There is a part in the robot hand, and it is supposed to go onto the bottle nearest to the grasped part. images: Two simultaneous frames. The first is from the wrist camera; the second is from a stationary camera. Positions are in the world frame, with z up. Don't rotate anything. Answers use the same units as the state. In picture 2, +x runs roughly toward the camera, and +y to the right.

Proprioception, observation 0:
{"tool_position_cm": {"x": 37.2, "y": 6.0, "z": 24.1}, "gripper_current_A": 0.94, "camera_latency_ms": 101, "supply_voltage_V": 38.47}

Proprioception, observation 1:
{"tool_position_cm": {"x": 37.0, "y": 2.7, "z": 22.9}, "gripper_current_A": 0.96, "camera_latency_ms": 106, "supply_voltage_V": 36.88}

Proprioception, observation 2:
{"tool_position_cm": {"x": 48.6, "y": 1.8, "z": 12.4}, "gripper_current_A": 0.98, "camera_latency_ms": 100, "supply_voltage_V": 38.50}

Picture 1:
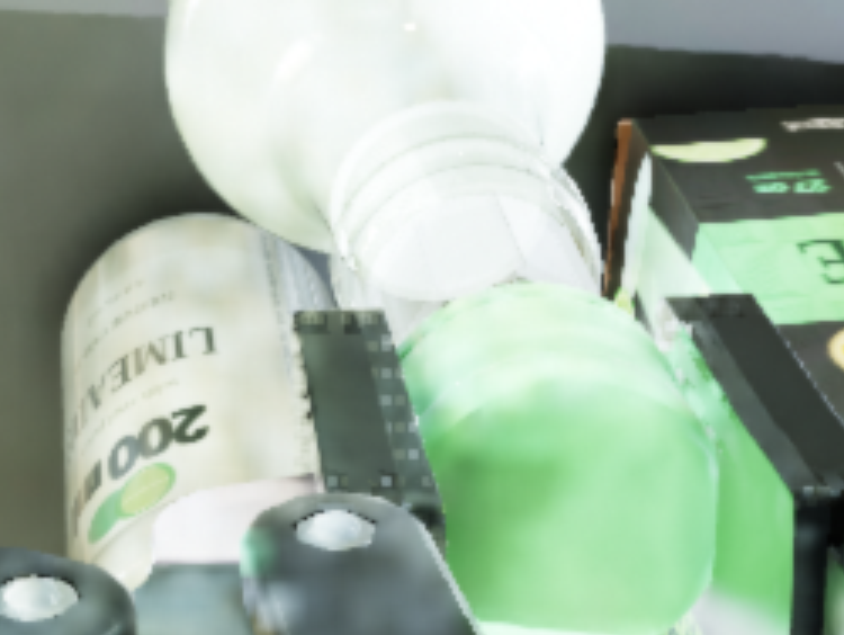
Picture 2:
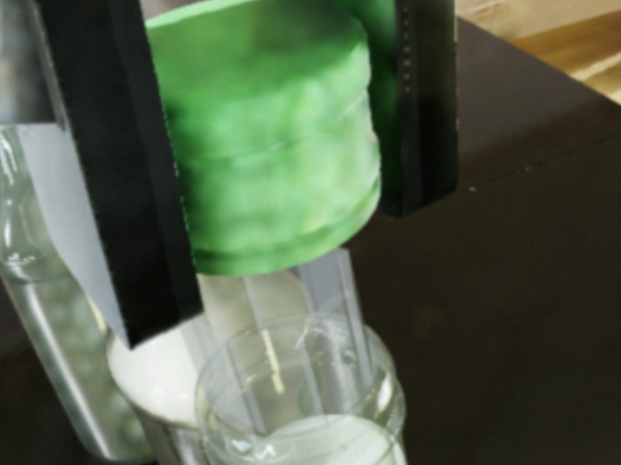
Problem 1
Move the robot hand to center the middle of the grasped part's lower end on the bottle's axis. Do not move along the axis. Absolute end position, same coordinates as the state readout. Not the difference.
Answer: {"x": 48.5, "y": 1.6, "z": 12.4}
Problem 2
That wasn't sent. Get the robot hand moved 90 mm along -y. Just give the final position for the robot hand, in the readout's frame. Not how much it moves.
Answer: {"x": 48.6, "y": -7.2, "z": 12.4}
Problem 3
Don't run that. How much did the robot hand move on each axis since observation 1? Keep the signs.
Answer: {"x": 11.6, "y": -0.9, "z": -10.5}
